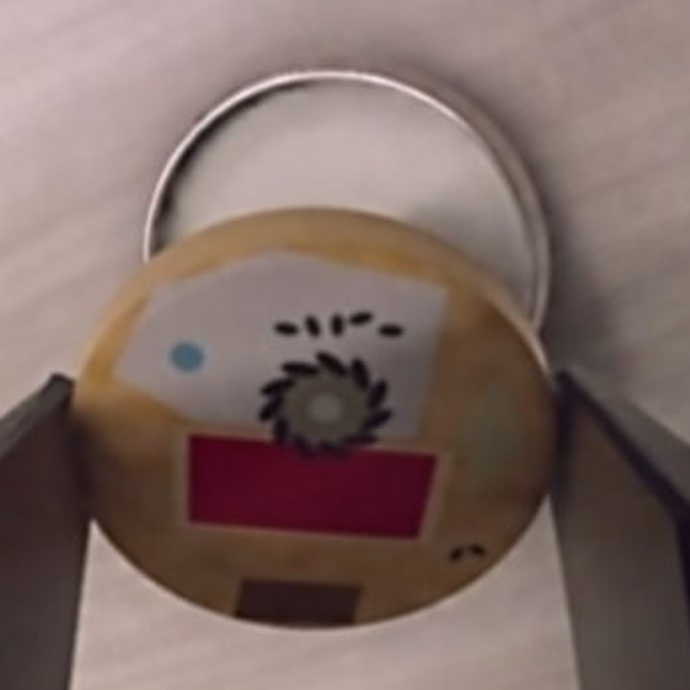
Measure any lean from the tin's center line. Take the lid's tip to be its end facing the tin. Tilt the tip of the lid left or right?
Right

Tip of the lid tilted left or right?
Left

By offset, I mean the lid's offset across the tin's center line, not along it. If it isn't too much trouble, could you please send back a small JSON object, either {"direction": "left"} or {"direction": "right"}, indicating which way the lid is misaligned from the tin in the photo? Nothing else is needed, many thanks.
{"direction": "right"}

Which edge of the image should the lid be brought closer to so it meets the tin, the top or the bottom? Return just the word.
top

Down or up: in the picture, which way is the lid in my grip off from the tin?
down

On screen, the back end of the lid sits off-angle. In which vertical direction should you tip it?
Up
